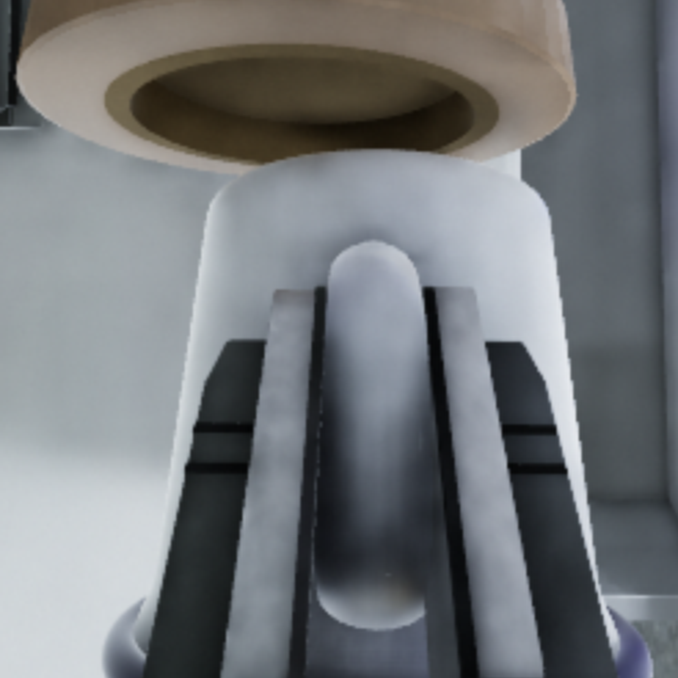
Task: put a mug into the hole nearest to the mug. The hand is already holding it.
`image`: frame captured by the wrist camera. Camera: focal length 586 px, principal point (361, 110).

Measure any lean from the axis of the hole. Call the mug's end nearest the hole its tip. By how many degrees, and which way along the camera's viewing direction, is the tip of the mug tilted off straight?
8.7° away from the camera

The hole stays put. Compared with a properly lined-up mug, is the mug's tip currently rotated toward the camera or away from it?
The tip is rotated 8.7° away from the camera.

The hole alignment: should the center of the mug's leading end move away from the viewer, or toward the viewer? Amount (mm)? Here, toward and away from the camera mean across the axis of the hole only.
Can't tell exactly from this view: probably between 12.0 mm toward and 2.0 mm toward. A closer look or another angle would help.

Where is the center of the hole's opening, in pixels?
(306, 125)

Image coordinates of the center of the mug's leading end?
(376, 208)

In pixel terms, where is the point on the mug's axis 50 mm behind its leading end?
(375, 439)

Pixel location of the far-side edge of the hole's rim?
(313, 165)

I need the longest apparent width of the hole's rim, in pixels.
345 px

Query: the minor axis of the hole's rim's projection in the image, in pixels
108 px

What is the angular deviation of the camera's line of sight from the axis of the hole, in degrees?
72.4°

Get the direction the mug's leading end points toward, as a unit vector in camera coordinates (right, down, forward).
[0.02, -0.88, 0.47]

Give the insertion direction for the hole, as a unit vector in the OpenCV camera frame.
[0.01, -0.94, 0.33]

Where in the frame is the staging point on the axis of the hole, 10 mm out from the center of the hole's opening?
(305, 164)

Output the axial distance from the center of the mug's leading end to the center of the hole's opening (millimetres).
19.6 mm

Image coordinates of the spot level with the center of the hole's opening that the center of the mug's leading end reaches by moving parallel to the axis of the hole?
(376, 132)
